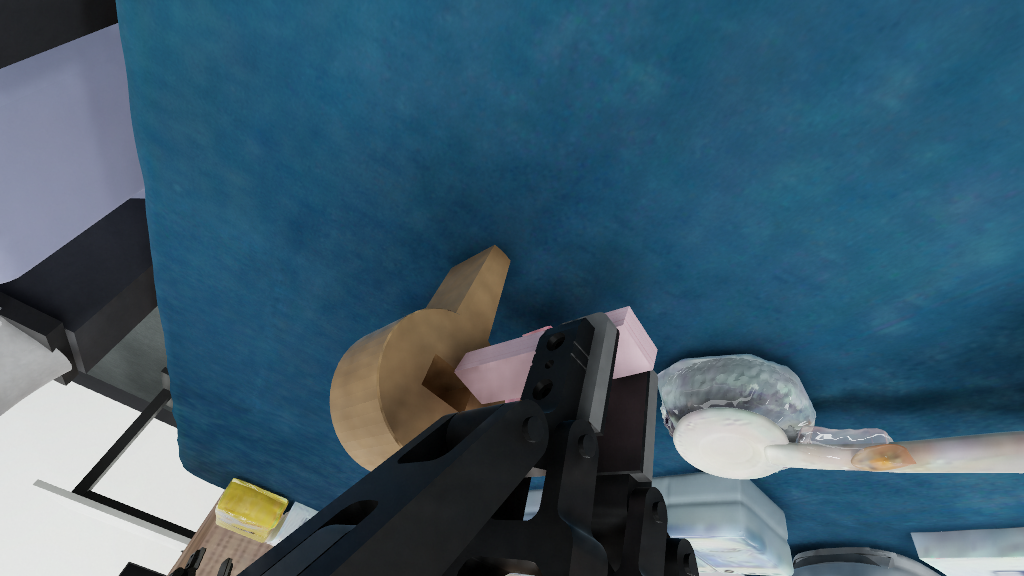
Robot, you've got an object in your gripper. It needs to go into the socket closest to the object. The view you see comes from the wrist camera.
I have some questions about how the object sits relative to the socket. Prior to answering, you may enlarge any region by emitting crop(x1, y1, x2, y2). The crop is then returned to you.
crop(370, 310, 550, 490)
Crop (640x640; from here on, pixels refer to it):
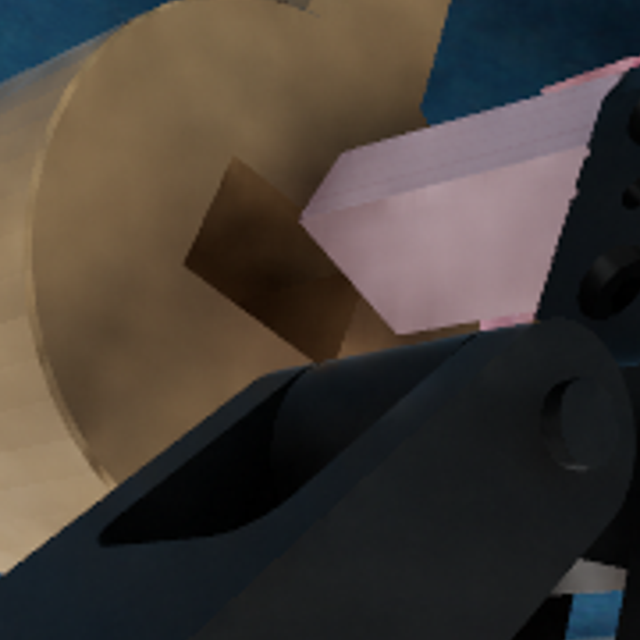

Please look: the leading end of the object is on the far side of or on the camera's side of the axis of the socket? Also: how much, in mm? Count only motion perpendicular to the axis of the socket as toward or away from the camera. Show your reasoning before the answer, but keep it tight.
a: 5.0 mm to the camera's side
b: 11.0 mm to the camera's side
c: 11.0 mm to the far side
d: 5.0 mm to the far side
Leading end at (369, 243), socket at (282, 264)
Gap along the axis ≈ 2.8 mm
Pushed straight in, it lands at (353, 248)
Its miss has a component of 73.6 px away from the camera
Scale that way ≈ 6.68 px/mm
Offset = 73.6 / 6.68 = 11.0 mm
So: c

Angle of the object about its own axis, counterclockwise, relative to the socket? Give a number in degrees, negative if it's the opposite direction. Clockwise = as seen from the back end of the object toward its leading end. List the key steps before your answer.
Across its leading end, its midline runs from (320, 185) to (417, 299)
Matched to the socket, that would run from (314, 197) to (422, 287)
So it's rolled about 10° clockwise
So: -10
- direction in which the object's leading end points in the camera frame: [-0.73, 0.28, 0.62]
